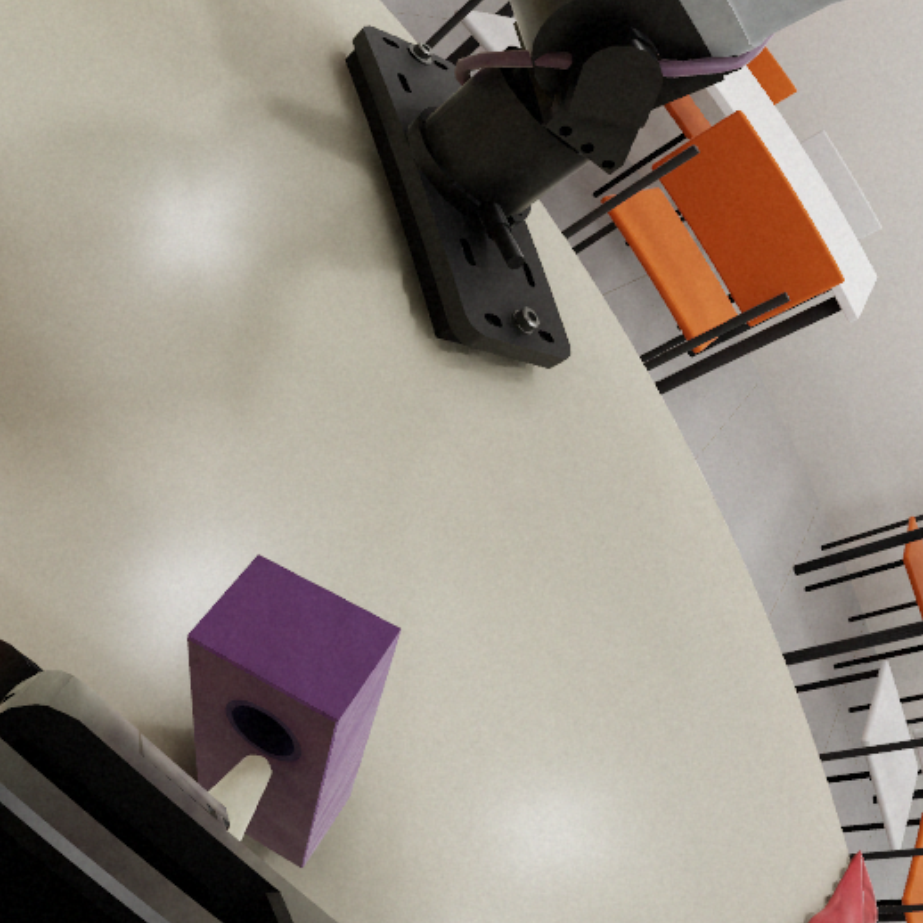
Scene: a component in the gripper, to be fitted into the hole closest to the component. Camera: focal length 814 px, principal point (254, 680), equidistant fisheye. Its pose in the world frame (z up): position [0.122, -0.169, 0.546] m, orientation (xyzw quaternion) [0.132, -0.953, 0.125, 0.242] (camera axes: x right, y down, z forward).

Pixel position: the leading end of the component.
(261, 761)
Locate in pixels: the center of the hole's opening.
(262, 731)
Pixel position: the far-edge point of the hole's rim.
(254, 743)
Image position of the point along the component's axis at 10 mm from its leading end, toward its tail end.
(238, 792)
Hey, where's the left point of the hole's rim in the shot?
(233, 709)
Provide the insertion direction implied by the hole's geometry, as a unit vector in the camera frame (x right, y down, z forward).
[0.55, -0.70, 0.46]
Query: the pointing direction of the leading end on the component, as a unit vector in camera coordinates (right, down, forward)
[0.45, -0.56, 0.69]
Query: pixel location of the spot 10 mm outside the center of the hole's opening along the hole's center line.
(235, 767)
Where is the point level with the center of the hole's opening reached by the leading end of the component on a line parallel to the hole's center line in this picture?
(273, 745)
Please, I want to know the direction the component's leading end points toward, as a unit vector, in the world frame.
[-0.51, -0.82, -0.26]
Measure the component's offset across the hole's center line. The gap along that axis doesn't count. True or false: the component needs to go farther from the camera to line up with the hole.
False
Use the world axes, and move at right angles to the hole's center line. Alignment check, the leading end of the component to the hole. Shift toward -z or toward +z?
+z
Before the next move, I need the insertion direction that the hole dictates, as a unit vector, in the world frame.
[-0.44, -0.90, 0.00]
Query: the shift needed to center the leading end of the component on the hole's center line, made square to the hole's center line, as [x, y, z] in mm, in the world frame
[3.7, -1.8, 1.3]
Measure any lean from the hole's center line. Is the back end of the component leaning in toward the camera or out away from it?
toward
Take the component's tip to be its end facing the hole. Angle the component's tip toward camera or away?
toward
